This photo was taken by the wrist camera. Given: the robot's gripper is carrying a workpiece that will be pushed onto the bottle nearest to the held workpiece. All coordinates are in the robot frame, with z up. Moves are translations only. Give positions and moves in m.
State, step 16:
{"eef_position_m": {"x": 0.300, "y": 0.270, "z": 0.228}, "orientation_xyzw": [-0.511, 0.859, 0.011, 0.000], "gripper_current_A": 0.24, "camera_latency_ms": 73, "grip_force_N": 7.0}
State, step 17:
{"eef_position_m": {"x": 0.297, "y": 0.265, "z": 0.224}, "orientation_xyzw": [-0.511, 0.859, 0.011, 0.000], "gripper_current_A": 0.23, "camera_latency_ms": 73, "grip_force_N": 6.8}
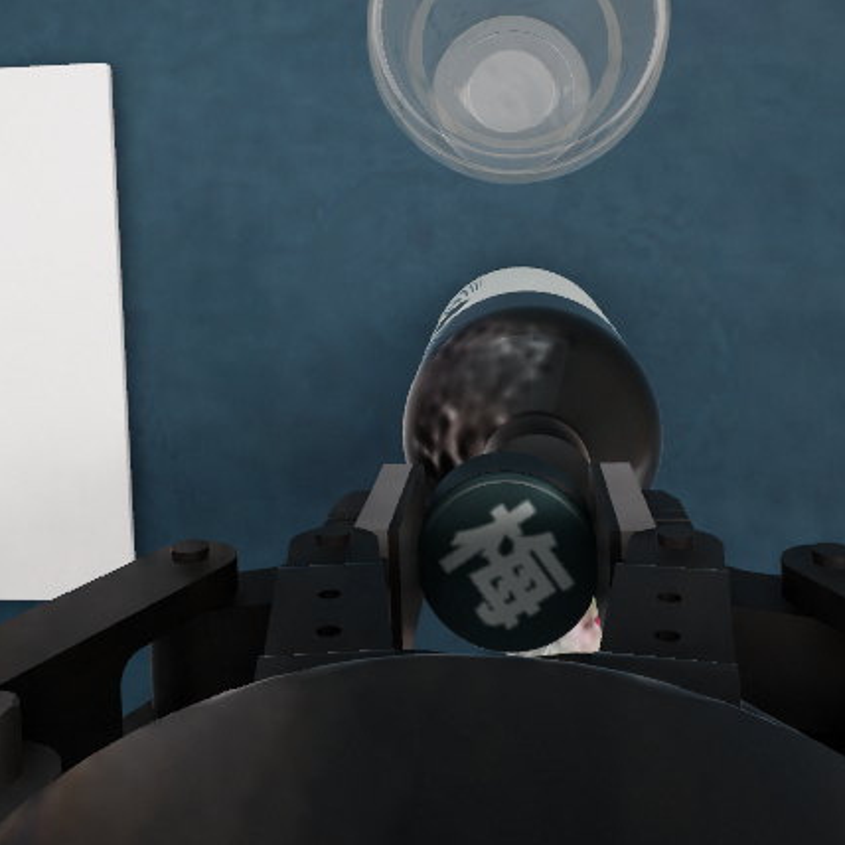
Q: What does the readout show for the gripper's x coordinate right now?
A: 0.297 m
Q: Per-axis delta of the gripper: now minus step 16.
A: {"x": -0.003, "y": -0.005, "z": -0.004}
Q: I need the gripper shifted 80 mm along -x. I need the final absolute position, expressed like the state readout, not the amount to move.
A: {"x": 0.217, "y": 0.265, "z": 0.224}
